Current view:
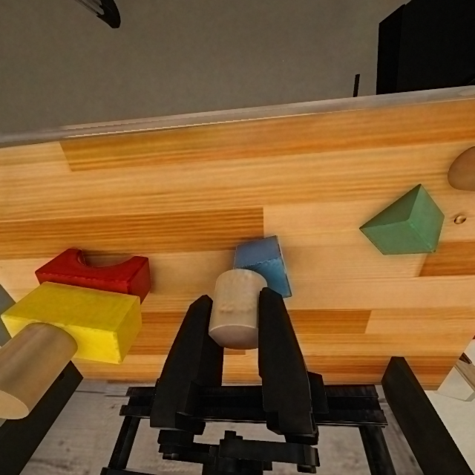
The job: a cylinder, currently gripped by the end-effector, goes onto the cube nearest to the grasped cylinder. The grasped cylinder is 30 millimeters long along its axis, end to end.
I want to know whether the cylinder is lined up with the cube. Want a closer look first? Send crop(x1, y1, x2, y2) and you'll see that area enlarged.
crop(140, 200, 340, 400)
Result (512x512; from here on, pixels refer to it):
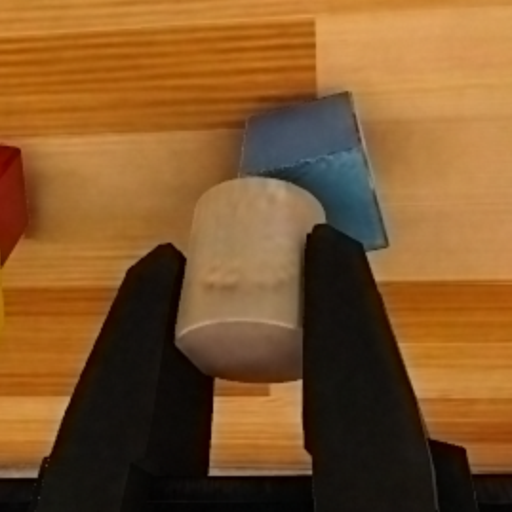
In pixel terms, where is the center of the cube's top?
[316, 214]
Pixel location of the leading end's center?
[259, 216]
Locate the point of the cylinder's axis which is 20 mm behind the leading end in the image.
[254, 301]
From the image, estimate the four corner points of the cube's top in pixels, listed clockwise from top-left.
[235, 177], [364, 147], [392, 249], [275, 272]
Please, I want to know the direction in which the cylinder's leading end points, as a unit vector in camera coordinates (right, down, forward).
[0.06, -0.68, 0.73]
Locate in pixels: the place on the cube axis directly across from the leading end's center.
[317, 228]
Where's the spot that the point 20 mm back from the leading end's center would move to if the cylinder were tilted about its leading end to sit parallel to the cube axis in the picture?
[255, 285]
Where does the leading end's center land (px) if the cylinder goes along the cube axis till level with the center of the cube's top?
[260, 202]
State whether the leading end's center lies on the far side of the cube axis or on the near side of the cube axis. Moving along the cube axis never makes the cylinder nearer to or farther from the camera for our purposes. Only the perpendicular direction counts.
Near side
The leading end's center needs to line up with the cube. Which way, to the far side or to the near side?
Far side
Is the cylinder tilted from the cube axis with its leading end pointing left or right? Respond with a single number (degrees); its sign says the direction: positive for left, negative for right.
-1
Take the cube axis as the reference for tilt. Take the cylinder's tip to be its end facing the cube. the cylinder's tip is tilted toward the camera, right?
yes
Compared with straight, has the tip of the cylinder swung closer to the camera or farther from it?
closer
